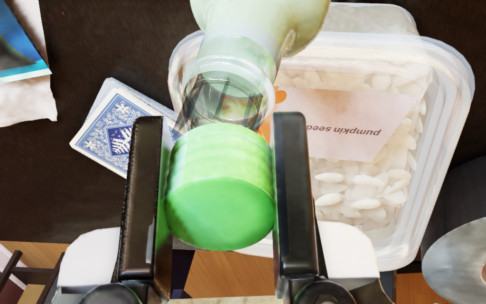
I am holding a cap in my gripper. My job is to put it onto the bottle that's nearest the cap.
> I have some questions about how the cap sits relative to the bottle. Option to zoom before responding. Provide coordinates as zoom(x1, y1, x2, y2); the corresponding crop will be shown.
zoom(110, 90, 320, 300)
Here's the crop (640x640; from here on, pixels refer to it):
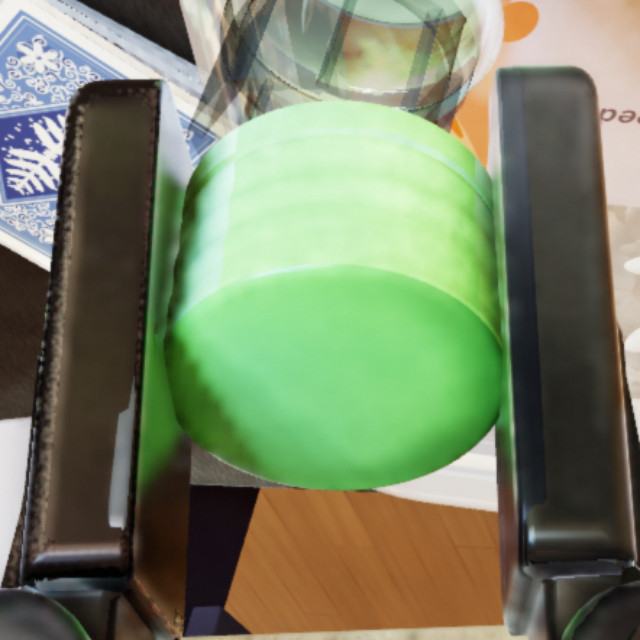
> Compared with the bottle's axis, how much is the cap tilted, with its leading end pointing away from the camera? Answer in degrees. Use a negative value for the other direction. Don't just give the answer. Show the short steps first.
Leading end at (342,221)
10 mm back along its center line: (338,311)
If it were straight, that would be at (313,319)
The difference has a component of 12.1 px closer to the camera
At about 7.35 px/mm, that's 12.1 / 7.35 = 1.6 mm
Its rear end leans asin(1.6 / 10) = 9° that way, so its leading end points farther from the camera
So: 9
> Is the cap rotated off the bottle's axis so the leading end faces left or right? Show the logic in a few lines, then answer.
Leading end at (342,221)
10 mm back along its center line: (338,311)
If it were straight, that would be at (313,319)
The difference has a component of 21.1 px right
At about 13.11 px/mm, that's 21.1 / 13.11 = 1.6 mm
Its rear end leans asin(1.6 / 10) = 9° that way, so its leading end points left
So: Left
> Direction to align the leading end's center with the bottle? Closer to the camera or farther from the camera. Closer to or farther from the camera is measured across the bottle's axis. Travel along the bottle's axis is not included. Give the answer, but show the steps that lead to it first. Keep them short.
Leading end at (342,221), bottle at (311,162)
Gap along the axis ≈ 2.9 mm
Pushed straight on, it lands at (350,194)
Its miss has a component of 18.8 px farther from the camera
Scale that way ≈ 7.73 px/mm
Offset = 18.8 / 7.73 = 2.4 mm
So: Closer
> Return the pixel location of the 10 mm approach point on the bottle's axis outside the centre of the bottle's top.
(280,258)
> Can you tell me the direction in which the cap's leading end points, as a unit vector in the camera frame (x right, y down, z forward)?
[0.00, -0.67, 0.74]
